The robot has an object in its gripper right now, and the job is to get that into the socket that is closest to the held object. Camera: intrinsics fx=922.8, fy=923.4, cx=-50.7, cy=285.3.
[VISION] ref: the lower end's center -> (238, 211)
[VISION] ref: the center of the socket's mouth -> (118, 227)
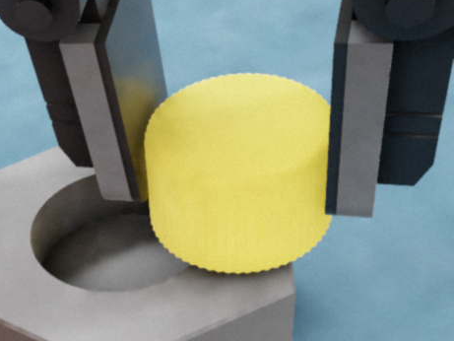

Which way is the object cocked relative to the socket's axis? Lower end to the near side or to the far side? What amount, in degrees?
far side, 1 degree
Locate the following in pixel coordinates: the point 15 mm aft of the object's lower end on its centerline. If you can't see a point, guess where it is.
(238, 142)
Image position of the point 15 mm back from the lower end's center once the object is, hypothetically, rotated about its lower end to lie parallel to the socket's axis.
(239, 141)
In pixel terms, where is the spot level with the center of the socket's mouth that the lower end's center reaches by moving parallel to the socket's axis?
(238, 215)
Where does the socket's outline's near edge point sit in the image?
(117, 291)
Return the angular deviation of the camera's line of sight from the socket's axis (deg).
47 degrees
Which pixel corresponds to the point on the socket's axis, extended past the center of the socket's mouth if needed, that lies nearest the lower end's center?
(117, 222)
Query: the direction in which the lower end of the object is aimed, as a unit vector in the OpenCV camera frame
[0.22, 0.67, 0.71]
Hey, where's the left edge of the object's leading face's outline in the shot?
(150, 218)
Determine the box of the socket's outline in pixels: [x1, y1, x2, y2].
[30, 170, 210, 291]
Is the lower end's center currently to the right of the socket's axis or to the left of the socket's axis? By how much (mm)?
right, 20.3 mm
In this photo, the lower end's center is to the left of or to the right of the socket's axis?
right
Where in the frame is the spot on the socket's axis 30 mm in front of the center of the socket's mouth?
(102, 83)
